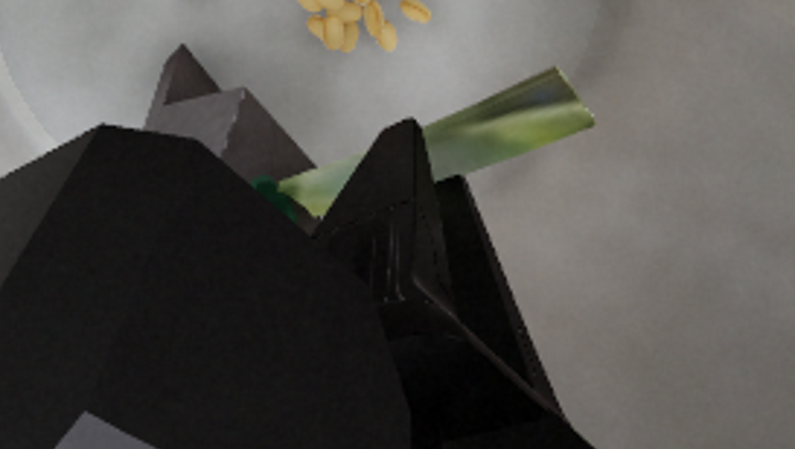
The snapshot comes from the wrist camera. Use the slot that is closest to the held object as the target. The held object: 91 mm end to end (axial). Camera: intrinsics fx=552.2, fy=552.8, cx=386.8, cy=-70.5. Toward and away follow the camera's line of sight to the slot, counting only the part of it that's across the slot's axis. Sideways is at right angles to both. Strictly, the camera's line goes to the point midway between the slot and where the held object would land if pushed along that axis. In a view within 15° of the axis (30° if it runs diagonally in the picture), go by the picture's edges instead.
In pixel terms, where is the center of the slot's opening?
(275, 204)

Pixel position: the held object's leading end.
(296, 196)

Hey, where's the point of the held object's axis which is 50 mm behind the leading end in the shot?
(436, 143)

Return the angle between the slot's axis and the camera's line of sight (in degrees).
56°

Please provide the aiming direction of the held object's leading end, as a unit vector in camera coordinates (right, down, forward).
[-0.83, 0.45, 0.32]

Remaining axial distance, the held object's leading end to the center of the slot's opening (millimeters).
1.4 mm

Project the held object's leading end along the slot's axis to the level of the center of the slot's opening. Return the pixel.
(292, 197)

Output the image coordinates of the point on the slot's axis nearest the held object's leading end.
(279, 203)

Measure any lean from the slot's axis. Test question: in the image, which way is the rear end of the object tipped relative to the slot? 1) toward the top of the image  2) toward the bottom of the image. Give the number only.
1

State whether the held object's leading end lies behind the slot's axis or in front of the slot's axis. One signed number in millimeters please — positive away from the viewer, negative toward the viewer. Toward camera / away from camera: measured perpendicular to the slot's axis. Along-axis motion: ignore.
9.5

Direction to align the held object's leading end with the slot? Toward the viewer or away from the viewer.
Toward

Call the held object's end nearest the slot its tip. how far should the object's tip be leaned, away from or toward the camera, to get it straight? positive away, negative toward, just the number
-6°
